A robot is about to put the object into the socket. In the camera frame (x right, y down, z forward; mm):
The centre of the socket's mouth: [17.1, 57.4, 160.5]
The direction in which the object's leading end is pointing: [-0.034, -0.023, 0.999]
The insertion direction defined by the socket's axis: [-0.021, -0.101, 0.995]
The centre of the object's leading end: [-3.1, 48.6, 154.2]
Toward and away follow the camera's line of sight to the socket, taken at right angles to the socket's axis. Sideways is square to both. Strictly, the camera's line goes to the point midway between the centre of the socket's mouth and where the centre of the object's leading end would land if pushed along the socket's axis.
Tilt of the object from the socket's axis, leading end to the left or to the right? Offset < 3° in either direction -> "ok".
ok
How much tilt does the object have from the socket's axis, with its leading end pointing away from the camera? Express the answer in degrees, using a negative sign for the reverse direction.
+4
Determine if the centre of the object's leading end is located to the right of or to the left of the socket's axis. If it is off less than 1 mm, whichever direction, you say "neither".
Left
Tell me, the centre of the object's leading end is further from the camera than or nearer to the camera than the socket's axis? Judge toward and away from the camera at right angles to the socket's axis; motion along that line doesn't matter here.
Nearer
